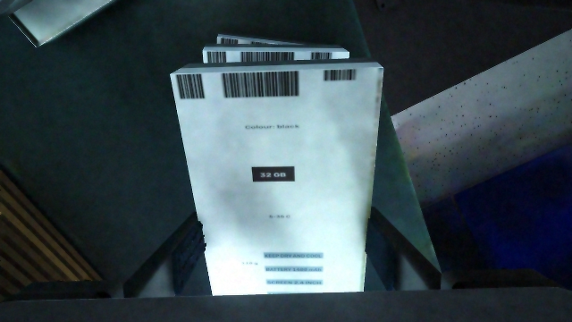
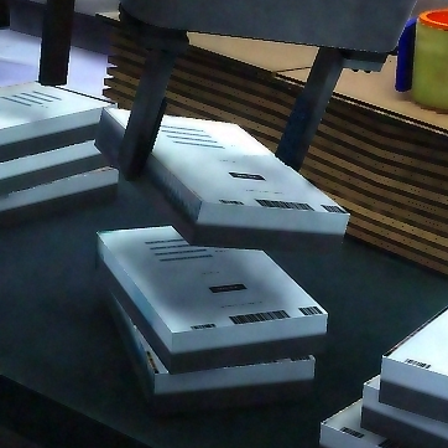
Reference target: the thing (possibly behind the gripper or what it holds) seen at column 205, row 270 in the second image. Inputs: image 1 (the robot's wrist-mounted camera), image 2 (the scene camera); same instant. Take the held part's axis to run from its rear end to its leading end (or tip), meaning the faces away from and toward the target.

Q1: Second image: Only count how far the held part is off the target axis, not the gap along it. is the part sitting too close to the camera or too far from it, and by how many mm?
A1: too close to the camera, 3 mm

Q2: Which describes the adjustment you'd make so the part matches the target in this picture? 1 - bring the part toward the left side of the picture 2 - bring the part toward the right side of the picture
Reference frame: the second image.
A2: 1

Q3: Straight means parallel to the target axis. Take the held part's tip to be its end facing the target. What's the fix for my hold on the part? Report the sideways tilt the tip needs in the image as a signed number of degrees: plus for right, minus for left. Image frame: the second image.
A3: 11°

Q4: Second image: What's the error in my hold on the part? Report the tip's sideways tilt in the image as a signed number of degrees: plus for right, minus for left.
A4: -11°

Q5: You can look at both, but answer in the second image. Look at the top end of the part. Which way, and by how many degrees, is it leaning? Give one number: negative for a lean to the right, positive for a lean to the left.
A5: -11°
